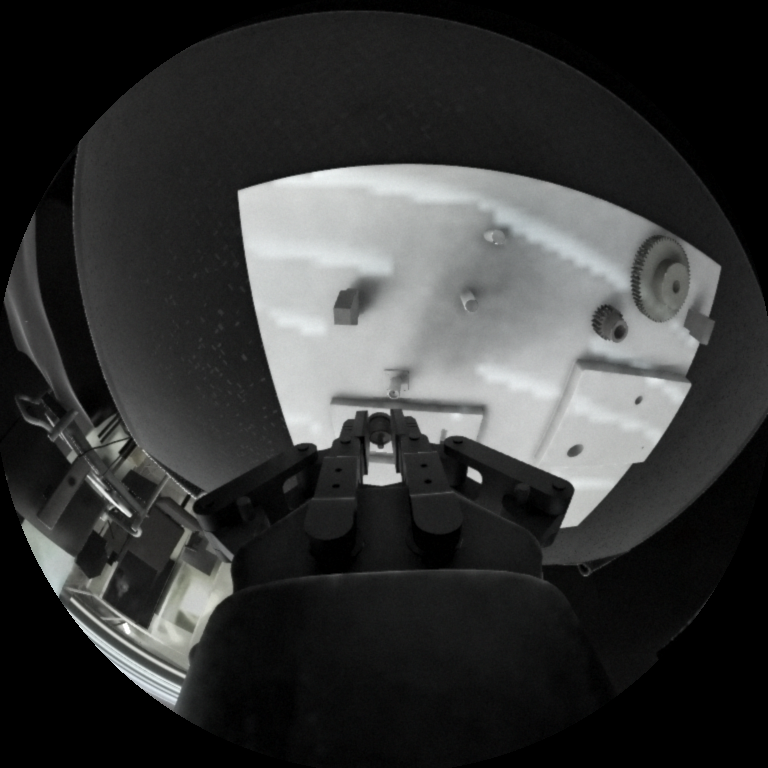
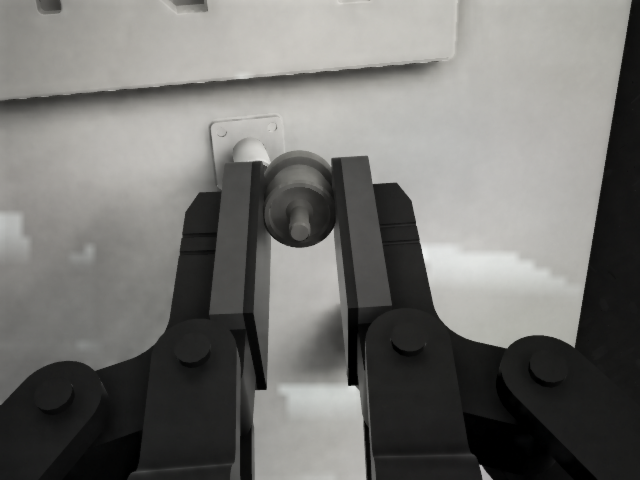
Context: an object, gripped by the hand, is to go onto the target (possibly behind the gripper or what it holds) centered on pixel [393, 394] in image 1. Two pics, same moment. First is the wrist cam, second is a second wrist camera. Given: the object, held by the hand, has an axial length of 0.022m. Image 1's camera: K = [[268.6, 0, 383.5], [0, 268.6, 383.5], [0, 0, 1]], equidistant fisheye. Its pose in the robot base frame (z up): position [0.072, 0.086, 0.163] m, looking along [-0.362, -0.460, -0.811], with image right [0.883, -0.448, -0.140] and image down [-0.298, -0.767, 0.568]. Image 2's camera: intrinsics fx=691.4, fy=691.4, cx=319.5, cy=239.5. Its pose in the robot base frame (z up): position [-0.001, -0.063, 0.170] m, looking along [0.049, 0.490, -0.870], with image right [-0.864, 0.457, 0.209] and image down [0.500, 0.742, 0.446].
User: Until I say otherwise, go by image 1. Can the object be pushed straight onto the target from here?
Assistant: No. Swing the object's tail end 10 deg left, pivoting on its leading end. Move the object 5.3 mm right and 6.4 mm toward the camera. Then slide it straight on.
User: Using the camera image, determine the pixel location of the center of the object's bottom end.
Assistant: (379,420)
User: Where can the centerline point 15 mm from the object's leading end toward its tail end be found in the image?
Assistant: (380,438)
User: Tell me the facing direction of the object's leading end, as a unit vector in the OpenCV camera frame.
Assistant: [-0.04, -0.58, 0.81]
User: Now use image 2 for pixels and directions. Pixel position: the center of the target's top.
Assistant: (257,176)
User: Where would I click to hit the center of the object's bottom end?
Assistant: (299,184)
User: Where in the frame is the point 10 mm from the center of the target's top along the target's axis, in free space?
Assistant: (263,193)
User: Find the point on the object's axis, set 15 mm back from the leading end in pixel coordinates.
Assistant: (299,215)
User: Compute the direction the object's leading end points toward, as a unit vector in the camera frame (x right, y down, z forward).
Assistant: [-0.03, -0.45, 0.89]
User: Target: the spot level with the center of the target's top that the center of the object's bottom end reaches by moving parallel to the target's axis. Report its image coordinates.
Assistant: (283,151)
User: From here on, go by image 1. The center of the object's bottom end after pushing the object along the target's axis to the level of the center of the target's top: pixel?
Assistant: (384,400)
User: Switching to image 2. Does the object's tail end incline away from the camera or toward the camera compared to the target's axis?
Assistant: toward
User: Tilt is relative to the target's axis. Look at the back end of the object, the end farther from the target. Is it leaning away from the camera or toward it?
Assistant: Toward it
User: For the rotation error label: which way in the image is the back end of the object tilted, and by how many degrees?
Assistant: Left, 10°
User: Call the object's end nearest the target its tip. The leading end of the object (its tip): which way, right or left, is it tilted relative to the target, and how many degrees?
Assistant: Right, 10°
